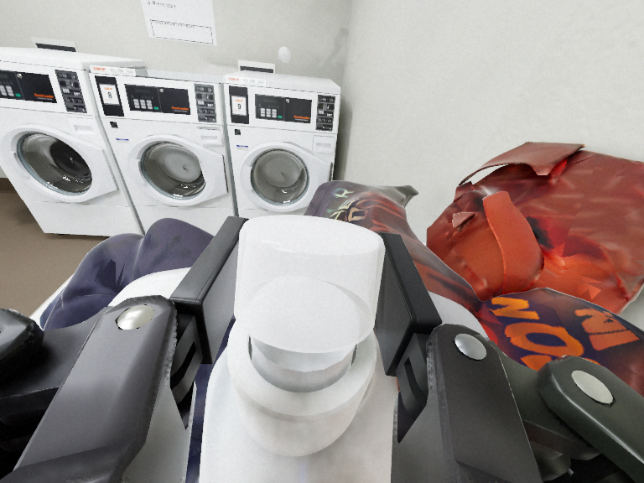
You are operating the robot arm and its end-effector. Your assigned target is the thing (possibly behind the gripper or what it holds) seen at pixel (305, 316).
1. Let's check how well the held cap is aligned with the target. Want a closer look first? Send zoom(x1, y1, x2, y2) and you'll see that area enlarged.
zoom(190, 220, 450, 480)
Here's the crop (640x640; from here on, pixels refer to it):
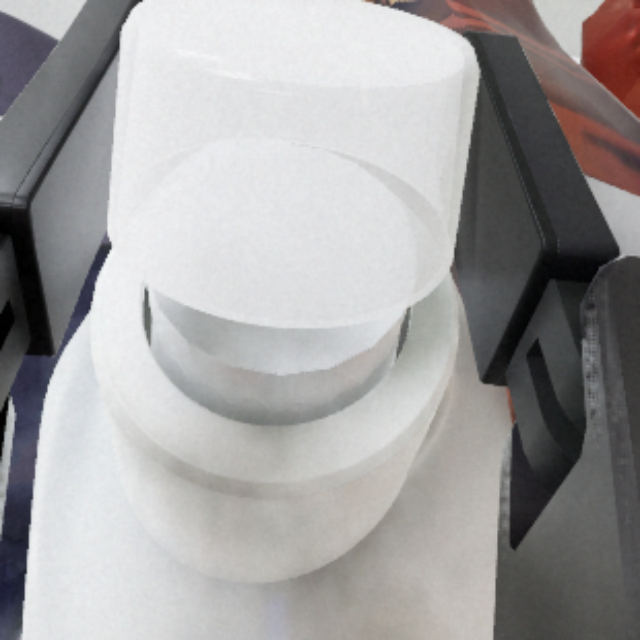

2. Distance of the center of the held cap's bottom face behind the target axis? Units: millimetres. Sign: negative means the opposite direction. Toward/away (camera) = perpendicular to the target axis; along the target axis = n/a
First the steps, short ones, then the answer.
Leading end at [285, 210], target at [284, 238]
Gap along the axis ≈ 10.4 mm
Pushed straight on, it lands at [281, 256]
Its miss has a component of 17.9 px toward the viewer
Scale that way ≈ 5.73 px/mm
Offset = 17.9 / 5.73 = 3.1 mm
=> -3.1

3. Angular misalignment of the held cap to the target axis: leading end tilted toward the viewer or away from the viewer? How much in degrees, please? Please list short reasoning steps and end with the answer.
If it were straight, the held cap would be seen about 39° from end-on
It's seen about 60° from end-on
Its upper end leans 60 - 39 = 21° away from the viewer, so its leading end points toward the viewer
=> toward, 21°
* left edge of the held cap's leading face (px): [114, 193]
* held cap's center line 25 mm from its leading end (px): [305, 32]
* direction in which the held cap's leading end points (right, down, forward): [-0.12, 0.96, 0.26]
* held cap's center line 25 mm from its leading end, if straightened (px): [298, 64]
